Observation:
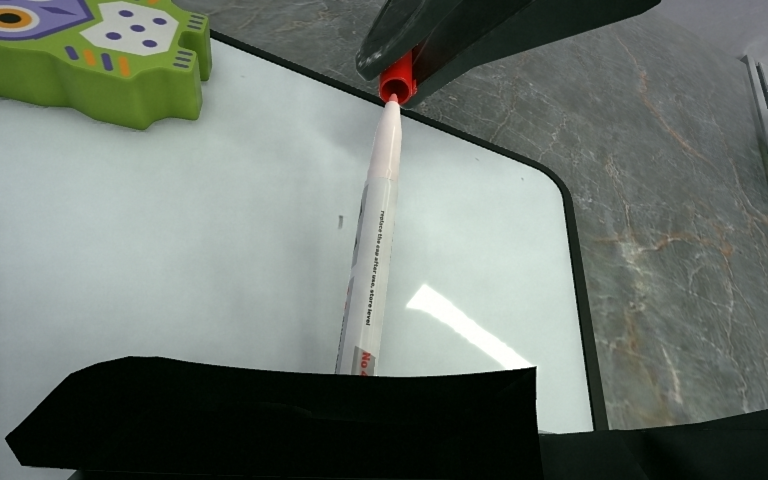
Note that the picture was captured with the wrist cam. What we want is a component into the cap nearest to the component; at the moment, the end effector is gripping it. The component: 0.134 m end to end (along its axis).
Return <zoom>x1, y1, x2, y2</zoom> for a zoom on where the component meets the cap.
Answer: <zoom>350, 50, 470, 170</zoom>
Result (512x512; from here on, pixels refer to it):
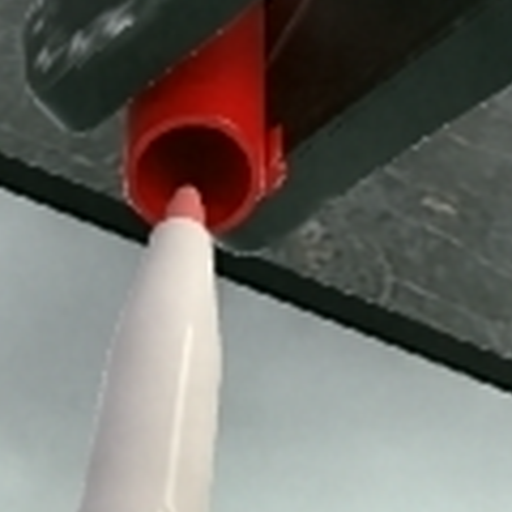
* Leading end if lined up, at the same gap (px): (193, 191)
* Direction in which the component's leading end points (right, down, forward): [0.12, -0.93, 0.34]
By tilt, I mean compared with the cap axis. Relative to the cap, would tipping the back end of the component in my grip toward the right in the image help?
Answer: Yes
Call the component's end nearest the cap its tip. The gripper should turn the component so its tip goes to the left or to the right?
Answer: So the tip goes to the left.
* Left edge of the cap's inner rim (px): (134, 177)
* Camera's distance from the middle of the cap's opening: 12.6 cm
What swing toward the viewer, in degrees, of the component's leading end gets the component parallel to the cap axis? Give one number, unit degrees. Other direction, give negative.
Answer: -14
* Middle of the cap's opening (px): (193, 178)
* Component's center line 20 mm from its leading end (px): (157, 419)
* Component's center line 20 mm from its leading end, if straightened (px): (185, 371)
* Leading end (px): (188, 191)
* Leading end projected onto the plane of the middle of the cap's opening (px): (188, 178)
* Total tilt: 15°
